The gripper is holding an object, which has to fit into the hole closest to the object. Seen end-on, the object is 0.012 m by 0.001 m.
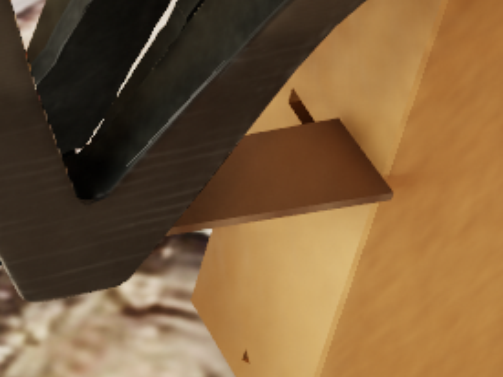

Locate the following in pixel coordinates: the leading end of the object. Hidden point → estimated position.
(365, 158)

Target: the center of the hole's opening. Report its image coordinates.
(317, 136)

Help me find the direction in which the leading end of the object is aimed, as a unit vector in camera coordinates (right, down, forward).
[0.86, -0.15, 0.49]

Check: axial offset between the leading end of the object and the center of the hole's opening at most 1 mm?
Yes

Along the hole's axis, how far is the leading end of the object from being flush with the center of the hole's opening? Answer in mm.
0.2 mm

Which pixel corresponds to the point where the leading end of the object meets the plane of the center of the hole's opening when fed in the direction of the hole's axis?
(366, 158)

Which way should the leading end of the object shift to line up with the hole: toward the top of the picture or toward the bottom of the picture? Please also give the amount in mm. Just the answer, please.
Up, 3.0 mm

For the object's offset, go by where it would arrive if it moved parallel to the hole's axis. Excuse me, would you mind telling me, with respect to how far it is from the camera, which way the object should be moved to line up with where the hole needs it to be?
Farther from the camera

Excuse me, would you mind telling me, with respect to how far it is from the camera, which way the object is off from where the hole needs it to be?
Too near the camera

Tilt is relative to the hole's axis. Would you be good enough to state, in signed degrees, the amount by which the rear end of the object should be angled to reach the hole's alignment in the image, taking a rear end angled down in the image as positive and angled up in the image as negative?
-2°

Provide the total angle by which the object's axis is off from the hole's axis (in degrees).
2 degrees
